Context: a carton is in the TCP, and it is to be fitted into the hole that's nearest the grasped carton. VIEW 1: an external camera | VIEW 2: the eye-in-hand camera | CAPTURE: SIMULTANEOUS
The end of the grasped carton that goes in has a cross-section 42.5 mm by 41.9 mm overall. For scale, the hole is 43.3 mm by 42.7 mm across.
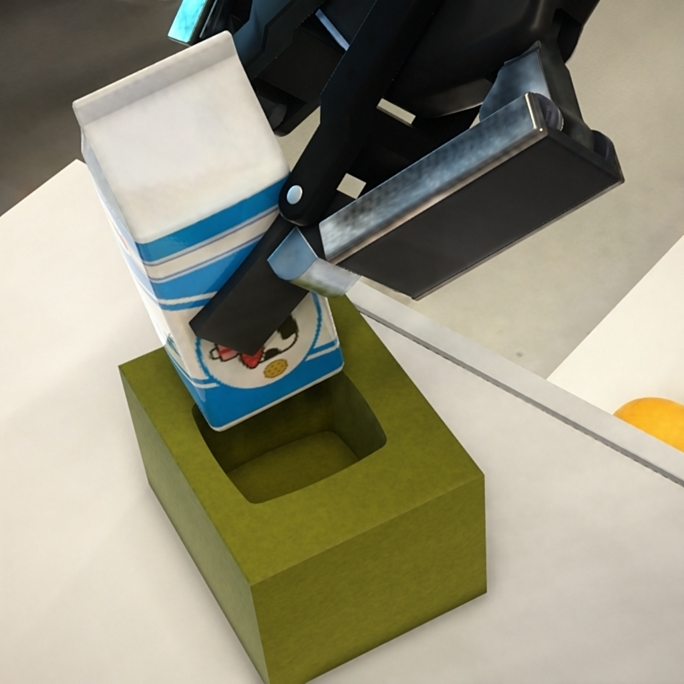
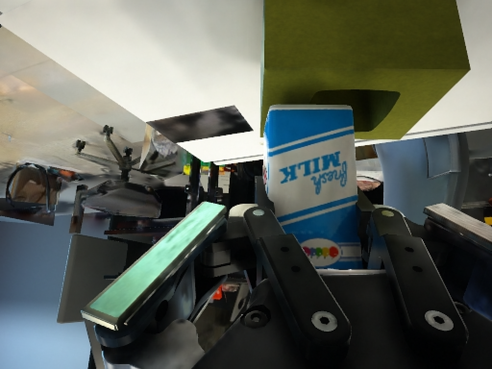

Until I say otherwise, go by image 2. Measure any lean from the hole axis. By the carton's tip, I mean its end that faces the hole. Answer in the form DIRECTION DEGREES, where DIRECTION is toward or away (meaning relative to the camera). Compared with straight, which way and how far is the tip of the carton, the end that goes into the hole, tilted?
toward 7
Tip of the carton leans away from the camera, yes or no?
No
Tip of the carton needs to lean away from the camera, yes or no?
Yes
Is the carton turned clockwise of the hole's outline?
Yes.
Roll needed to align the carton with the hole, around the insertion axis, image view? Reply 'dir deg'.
ccw 2
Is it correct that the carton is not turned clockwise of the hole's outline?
No
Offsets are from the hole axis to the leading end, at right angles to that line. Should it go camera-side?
No.
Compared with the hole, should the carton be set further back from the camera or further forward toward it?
Further back
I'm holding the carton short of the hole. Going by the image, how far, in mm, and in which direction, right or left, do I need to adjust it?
21.8 mm, right
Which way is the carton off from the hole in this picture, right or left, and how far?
Left, 21.8 mm
